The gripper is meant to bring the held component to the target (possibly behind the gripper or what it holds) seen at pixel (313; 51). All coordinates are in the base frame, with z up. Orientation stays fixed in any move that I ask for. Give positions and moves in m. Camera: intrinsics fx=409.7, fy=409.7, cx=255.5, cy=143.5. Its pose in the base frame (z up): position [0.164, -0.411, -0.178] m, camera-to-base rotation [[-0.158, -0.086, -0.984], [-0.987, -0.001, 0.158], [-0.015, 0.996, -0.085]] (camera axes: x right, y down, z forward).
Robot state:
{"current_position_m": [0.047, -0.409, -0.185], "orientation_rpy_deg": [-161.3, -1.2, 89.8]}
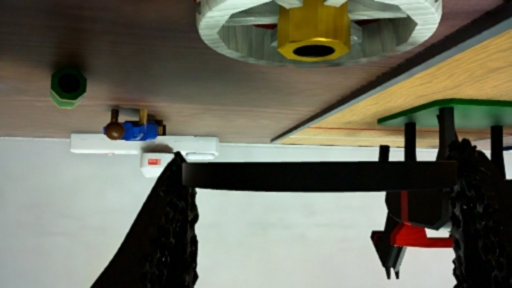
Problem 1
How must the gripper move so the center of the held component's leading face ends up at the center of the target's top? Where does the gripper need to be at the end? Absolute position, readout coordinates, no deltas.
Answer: [0.049, -0.409, -0.216]
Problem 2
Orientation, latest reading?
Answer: [-161.3, -1.2, 89.8]
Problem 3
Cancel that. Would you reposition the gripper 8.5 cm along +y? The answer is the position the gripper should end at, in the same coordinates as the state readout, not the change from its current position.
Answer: [0.047, -0.324, -0.185]
